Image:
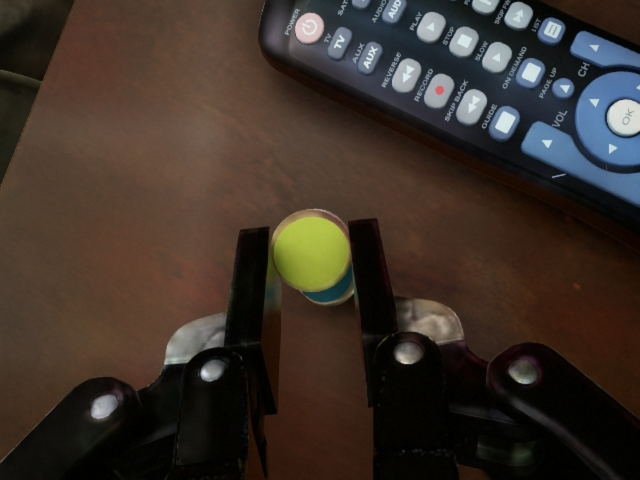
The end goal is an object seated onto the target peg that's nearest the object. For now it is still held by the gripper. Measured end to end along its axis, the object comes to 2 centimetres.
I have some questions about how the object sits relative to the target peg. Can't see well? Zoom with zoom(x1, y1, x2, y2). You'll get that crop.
zoom(230, 140, 400, 310)
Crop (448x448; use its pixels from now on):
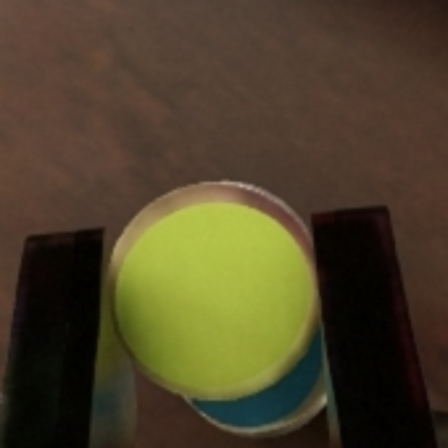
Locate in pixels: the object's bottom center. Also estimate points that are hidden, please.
(223, 278)
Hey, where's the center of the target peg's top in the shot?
(253, 339)
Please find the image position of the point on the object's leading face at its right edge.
(321, 277)
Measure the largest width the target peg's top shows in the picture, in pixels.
181 px
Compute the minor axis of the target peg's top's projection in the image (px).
177 px
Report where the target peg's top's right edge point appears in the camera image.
(343, 339)
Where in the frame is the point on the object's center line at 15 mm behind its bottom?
(216, 289)
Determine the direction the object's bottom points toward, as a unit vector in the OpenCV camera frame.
[0.04, -0.05, 1.00]
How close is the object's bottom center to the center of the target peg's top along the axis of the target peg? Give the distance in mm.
Hard to tell from nearly end-on: roughly 7 to 26 mm. A side view would help.
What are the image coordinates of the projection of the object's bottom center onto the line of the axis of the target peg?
(249, 328)
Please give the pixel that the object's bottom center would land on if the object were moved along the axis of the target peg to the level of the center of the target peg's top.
(229, 292)
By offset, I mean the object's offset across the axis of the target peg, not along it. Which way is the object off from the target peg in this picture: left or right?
left
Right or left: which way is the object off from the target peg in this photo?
It's off to the left.
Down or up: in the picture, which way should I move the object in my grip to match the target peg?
down
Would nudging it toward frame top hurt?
Yes
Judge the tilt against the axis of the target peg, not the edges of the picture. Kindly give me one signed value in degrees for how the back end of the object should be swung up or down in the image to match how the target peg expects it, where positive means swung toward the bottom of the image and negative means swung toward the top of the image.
-11°
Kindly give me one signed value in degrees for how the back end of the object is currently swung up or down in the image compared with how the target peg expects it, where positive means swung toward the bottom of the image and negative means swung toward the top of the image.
+11°
